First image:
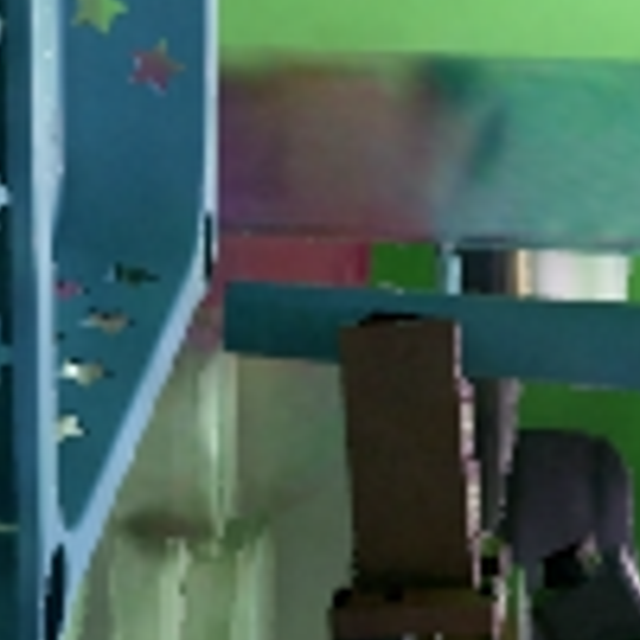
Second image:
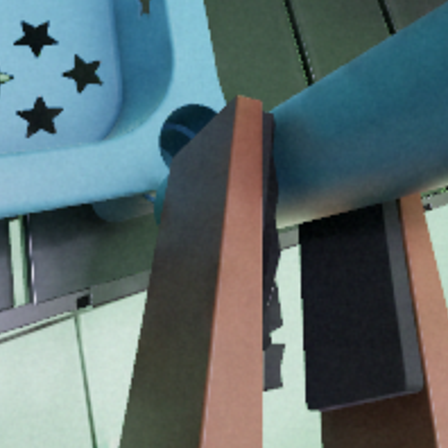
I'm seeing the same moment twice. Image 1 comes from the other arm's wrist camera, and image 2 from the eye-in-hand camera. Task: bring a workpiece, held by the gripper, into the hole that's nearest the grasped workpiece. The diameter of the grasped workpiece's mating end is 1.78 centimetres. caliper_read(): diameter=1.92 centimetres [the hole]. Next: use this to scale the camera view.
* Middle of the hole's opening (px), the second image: [197, 142]
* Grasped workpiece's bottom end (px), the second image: [189, 207]
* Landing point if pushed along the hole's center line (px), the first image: [203, 315]
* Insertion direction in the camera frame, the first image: [-0.98, -0.07, 0.16]
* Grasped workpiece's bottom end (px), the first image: [223, 316]

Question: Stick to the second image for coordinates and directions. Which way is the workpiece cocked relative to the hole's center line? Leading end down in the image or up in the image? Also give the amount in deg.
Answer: Up, 1°
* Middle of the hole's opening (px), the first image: [208, 245]
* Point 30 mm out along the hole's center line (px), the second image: [253, 105]

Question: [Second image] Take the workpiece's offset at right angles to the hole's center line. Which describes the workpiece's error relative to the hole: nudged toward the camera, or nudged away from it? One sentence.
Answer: It's nudged toward the camera.

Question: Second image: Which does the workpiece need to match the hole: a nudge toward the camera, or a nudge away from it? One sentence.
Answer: It needs a nudge away from the camera.
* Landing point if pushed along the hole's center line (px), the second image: [181, 211]
